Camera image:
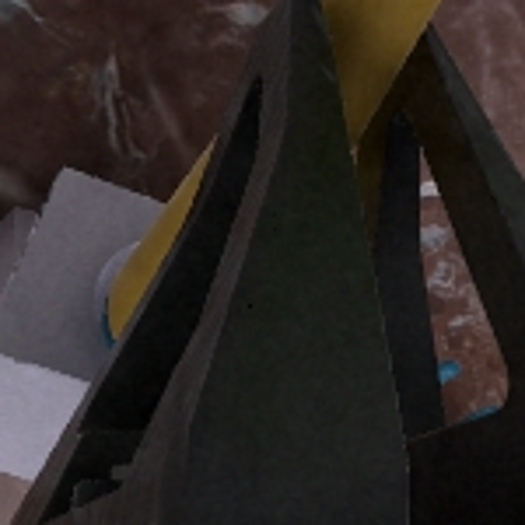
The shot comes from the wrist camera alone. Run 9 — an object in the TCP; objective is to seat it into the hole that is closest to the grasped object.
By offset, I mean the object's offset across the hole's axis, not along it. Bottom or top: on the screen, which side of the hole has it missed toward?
bottom
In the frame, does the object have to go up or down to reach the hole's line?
It has to go up in the frame.
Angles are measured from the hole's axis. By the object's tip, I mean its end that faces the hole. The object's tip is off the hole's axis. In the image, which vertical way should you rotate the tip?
Up
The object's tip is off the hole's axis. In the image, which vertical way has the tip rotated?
Down
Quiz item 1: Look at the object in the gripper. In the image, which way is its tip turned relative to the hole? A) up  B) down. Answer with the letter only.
B
